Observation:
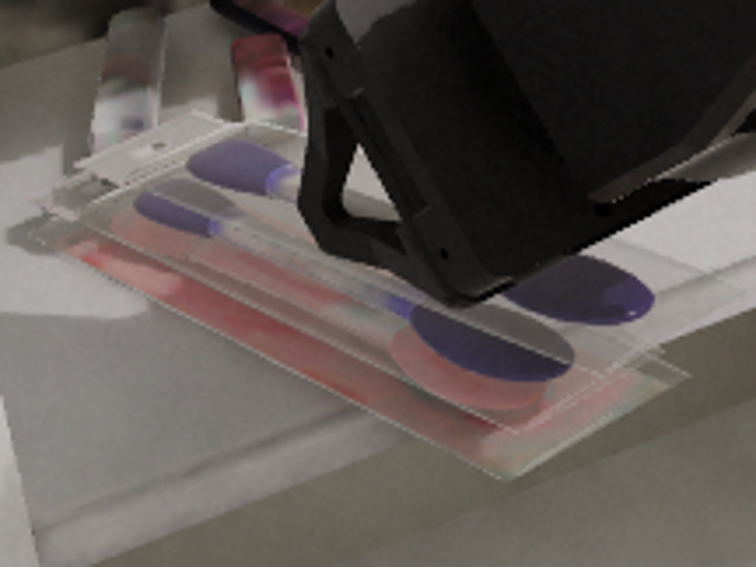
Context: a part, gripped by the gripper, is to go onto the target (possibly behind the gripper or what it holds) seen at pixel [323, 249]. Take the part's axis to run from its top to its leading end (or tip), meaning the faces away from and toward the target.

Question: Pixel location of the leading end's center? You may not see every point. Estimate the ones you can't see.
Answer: [355, 224]

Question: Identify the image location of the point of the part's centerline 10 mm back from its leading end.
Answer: [349, 189]

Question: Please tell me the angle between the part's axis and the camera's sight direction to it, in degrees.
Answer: 64.3 degrees

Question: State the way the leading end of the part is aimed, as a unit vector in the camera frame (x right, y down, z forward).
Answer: [0.22, 0.92, 0.34]

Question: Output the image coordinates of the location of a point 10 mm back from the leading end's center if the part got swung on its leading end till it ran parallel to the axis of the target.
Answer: [349, 189]

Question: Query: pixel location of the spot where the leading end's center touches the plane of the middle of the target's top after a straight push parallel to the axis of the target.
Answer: [356, 235]

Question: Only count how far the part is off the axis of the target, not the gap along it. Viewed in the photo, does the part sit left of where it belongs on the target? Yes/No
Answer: No

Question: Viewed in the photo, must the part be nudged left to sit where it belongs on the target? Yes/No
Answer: Yes

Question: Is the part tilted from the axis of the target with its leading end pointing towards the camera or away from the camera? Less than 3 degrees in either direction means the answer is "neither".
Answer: neither
